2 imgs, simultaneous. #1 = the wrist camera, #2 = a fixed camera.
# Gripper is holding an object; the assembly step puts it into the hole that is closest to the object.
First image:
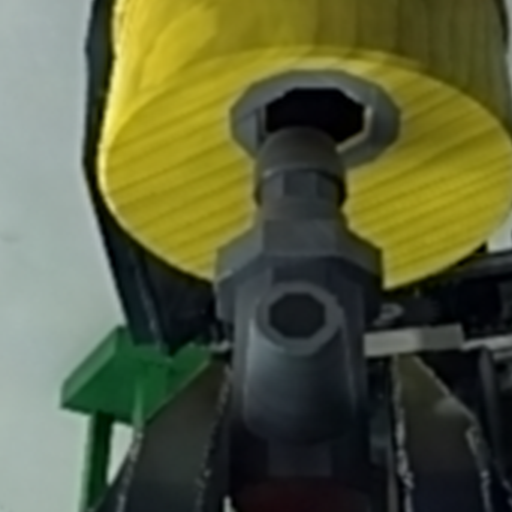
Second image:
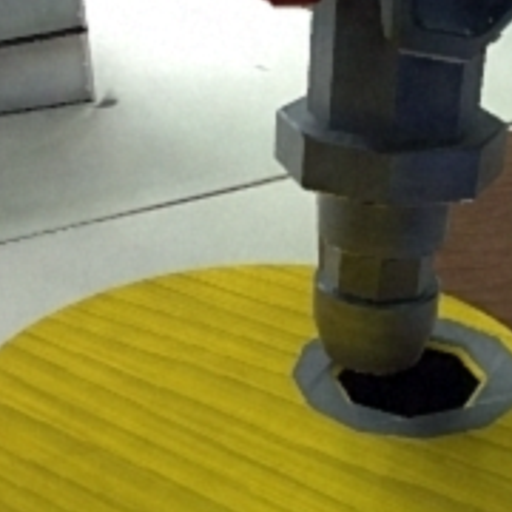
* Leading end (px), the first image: (300, 150)
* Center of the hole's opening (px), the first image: (314, 124)
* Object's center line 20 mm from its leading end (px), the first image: (299, 274)
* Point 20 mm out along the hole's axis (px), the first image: (316, 255)
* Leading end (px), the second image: (371, 350)
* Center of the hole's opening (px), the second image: (408, 370)
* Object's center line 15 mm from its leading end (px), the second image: (383, 208)
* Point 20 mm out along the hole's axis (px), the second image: (411, 181)
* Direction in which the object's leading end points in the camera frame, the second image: [-0.02, 0.92, 0.39]
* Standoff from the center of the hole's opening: 2 mm
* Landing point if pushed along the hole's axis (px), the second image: (371, 366)
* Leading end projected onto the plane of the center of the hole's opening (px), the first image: (300, 139)

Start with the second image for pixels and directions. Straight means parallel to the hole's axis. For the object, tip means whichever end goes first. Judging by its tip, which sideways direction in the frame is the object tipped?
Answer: Left

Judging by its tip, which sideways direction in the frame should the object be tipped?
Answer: Right

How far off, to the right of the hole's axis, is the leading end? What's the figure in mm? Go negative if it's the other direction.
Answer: -4

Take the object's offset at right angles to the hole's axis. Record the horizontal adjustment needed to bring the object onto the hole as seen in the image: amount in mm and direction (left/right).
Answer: 4 mm right

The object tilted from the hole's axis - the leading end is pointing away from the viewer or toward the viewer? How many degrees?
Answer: 2° toward

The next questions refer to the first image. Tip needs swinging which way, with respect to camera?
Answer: Toward the camera.

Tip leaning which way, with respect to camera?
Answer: Away from the camera.
